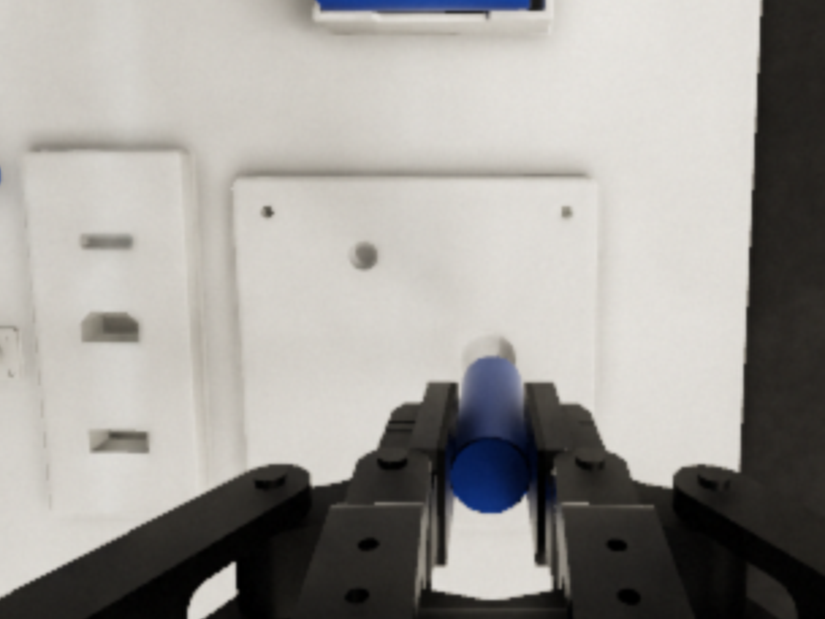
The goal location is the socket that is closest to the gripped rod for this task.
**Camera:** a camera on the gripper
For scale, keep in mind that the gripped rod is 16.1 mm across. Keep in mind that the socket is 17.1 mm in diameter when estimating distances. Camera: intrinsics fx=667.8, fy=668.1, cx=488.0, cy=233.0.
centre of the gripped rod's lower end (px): x=492, y=384
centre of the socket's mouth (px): x=487, y=359
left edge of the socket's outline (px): x=459, y=356
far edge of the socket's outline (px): x=484, y=386
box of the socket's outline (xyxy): [459, 332, 515, 386]
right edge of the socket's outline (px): x=515, y=362
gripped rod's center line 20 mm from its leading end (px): x=491, y=415
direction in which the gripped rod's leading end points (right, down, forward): [0.01, -0.14, 0.99]
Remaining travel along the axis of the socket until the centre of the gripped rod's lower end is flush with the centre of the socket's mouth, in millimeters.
Hard to tell at this size: probably 8 to 30 mm. A closer look would settle it.
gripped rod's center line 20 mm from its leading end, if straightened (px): x=489, y=413
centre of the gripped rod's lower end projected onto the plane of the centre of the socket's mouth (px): x=494, y=354
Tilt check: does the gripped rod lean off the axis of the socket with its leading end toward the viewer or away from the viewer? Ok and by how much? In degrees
0.9 degrees toward
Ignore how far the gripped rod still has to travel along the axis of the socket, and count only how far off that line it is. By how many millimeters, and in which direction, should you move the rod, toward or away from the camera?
1.9 mm away from the camera
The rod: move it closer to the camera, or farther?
Farther
